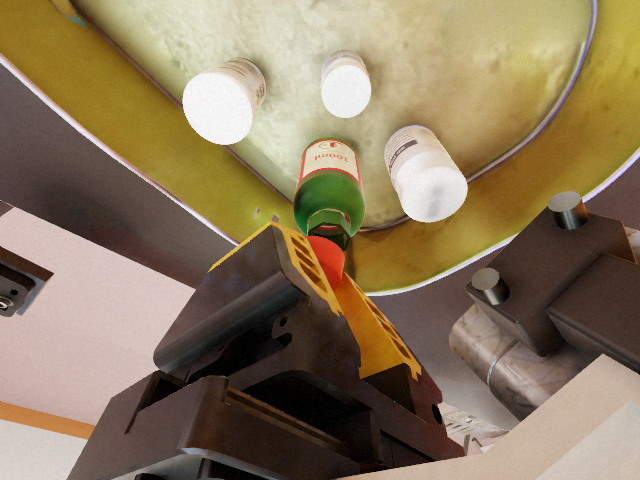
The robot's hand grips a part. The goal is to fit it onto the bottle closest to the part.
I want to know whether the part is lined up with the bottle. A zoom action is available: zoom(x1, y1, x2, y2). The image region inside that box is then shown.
zoom(260, 180, 380, 300)
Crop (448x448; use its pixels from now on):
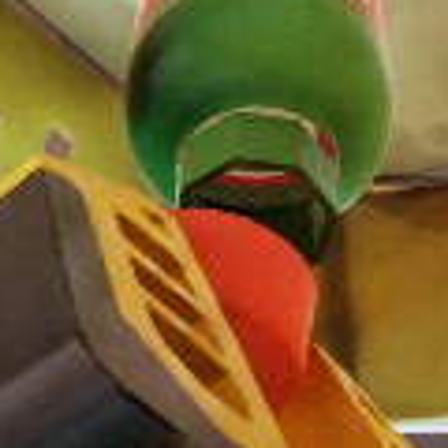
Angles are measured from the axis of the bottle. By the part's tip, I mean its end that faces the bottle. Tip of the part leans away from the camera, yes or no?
No
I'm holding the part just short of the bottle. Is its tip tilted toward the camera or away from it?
Toward the camera.
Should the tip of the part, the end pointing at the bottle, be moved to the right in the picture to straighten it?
No
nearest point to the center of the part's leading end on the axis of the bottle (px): (252, 248)
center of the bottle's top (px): (253, 225)
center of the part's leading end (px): (212, 280)
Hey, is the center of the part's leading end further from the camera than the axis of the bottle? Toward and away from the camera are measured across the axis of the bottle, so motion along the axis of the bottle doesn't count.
yes
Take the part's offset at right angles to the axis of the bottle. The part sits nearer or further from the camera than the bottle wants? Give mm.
Further, 6 mm.
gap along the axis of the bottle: 5 mm
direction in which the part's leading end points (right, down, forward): [0.19, -0.71, 0.68]
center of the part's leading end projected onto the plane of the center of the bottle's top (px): (214, 256)
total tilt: 12°
